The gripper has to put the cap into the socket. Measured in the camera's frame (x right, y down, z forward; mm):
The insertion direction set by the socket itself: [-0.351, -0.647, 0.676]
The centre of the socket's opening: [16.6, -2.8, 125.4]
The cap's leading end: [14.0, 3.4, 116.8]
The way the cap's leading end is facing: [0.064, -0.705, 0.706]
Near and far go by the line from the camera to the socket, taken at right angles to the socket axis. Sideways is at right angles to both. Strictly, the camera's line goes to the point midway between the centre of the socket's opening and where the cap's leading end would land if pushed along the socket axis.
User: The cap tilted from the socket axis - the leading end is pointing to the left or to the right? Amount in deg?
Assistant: Right, 21.8 degrees

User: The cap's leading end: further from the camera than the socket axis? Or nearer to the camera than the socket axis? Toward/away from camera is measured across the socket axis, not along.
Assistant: Nearer

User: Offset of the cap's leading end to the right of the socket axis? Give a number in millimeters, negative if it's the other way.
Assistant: -4.7
